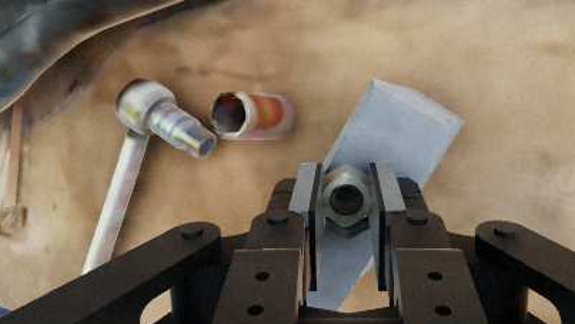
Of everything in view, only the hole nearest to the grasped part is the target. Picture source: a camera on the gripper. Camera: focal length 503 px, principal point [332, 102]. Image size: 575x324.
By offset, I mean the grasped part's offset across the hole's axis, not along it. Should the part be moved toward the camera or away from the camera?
away from the camera

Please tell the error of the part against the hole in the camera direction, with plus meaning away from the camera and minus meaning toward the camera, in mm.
-10.8 mm

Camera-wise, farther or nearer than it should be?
Nearer
